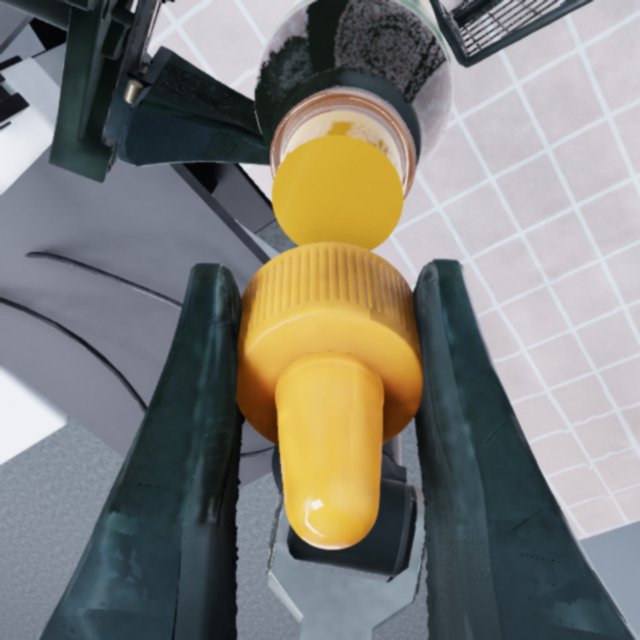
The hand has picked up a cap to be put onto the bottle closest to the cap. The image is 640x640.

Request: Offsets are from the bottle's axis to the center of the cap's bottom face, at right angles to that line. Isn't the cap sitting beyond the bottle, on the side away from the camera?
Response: Yes
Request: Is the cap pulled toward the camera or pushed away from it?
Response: pushed
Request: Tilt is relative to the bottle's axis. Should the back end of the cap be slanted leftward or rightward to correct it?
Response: It should be slanted leftward.
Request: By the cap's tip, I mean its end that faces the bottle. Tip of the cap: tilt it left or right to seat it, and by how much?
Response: Right by 5°
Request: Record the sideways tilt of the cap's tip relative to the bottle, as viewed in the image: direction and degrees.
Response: Left, 5°
